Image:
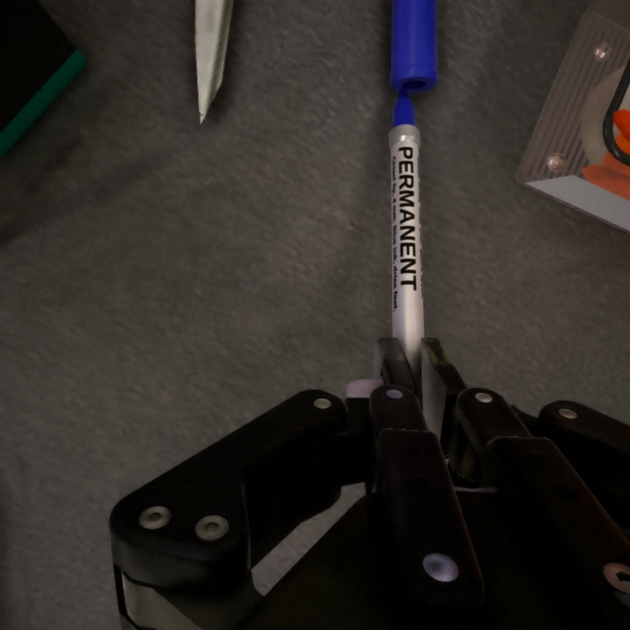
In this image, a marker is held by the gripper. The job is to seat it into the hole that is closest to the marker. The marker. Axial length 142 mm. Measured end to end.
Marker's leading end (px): (403, 87)
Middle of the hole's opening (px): (413, 85)
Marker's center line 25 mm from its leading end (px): (404, 139)
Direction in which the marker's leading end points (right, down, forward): [0.04, -0.95, 0.32]
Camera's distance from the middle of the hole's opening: 23.0 cm
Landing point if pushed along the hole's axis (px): (403, 82)
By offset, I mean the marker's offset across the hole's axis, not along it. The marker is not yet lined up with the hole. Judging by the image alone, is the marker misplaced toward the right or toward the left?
Toward the left
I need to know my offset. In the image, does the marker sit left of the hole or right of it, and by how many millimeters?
Left of it, 4.3 mm
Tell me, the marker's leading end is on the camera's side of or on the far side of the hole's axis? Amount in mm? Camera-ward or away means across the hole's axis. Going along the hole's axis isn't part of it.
4.0 mm to the camera's side
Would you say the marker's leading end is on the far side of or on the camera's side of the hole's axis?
Camera's side
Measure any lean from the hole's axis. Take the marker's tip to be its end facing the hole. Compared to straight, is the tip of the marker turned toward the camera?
No
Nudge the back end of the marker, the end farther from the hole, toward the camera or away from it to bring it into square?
Away from it
